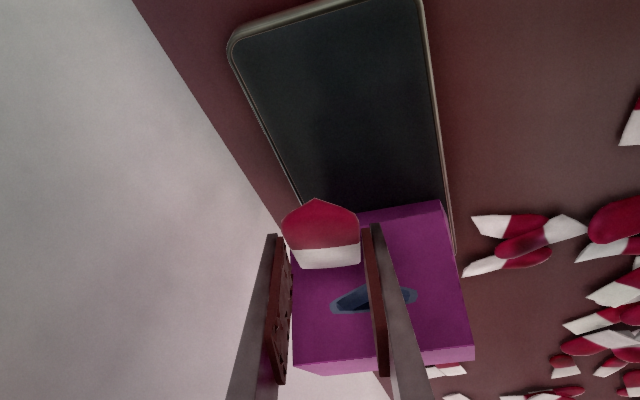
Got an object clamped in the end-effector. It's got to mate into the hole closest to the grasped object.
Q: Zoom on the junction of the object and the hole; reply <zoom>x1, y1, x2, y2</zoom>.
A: <zoom>220, 150, 450, 380</zoom>
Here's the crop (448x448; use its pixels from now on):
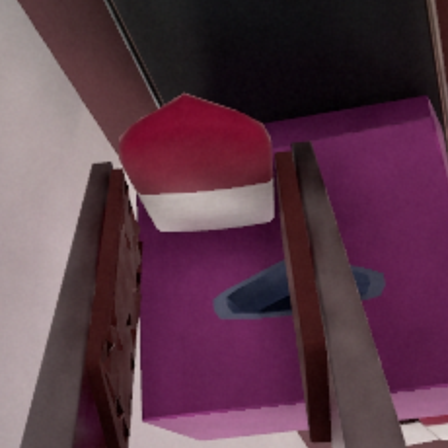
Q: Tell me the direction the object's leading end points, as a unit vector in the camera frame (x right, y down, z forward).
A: [0.11, 0.44, 0.89]
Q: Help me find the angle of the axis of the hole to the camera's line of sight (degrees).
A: 19.1
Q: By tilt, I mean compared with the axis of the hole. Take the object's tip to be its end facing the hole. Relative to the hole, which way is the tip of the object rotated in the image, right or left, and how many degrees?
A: Left, 12.4 degrees
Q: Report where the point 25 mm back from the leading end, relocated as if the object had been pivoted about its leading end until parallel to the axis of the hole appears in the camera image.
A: (173, 171)
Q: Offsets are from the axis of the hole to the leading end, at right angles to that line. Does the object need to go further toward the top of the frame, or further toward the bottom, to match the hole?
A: Further toward the bottom
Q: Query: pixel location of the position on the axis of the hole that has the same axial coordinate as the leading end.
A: (289, 276)
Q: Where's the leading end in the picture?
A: (214, 218)
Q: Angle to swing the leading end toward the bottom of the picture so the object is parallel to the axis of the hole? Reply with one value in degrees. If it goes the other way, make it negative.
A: 2.8
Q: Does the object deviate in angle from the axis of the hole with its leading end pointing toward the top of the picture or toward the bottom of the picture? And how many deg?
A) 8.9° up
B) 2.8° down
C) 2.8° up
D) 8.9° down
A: C
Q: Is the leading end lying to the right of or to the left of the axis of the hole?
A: Left
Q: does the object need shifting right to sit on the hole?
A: yes
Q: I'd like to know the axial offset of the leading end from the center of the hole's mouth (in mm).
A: 5.7
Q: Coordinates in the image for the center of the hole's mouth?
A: (295, 284)
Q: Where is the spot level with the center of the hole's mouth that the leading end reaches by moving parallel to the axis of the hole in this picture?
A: (222, 227)
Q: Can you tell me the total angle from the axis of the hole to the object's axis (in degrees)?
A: 12.7
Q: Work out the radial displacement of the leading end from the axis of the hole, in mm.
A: 20.0
